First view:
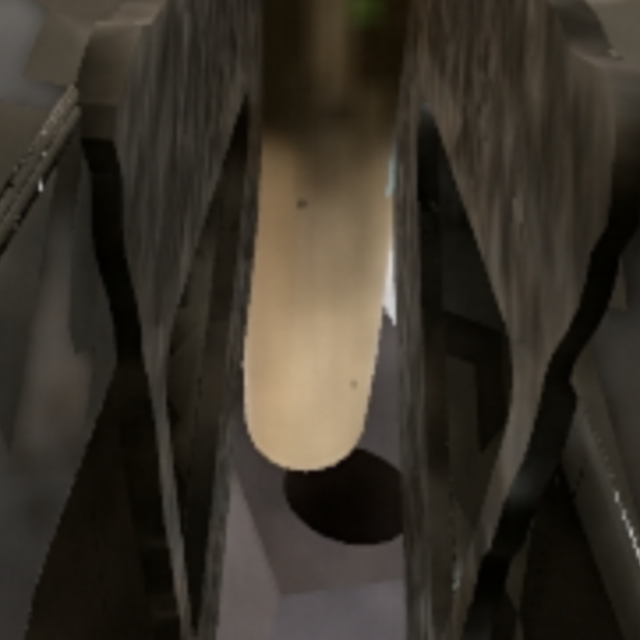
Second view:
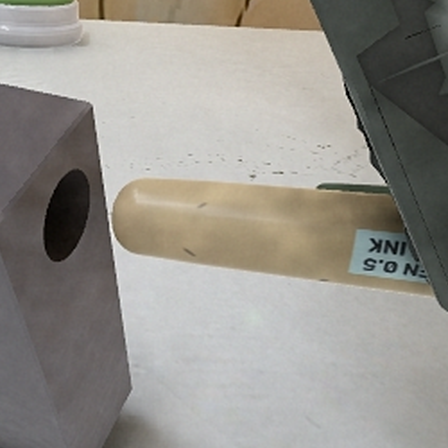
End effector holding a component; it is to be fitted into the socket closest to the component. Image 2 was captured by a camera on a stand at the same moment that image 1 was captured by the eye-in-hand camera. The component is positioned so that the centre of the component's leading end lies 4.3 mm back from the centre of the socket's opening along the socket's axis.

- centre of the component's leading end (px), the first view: x=303, y=446
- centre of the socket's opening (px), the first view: x=350, y=493
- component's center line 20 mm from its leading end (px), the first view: x=314, y=276
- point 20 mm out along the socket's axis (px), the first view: x=406, y=326
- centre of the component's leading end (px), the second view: x=114, y=213
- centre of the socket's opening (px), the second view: x=68, y=216
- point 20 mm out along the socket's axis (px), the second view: x=211, y=256
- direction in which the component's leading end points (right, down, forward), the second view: [-0.96, -0.15, 0.25]
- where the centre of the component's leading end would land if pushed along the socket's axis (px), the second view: x=86, y=206
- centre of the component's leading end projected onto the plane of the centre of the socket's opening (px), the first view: x=293, y=479

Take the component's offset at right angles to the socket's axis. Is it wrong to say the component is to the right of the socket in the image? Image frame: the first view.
Yes

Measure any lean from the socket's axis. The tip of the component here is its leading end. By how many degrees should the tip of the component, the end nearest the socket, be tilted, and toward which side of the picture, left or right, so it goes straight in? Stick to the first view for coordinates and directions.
8° to the left

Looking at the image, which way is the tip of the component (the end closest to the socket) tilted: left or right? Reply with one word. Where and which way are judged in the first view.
right

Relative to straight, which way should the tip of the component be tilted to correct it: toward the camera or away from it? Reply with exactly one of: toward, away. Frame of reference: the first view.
toward

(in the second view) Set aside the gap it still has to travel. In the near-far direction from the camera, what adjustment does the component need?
Move it nearer the camera.

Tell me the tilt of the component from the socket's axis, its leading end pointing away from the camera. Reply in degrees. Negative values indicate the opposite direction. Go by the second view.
-6

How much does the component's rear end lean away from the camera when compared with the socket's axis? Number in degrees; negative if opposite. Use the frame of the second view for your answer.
6
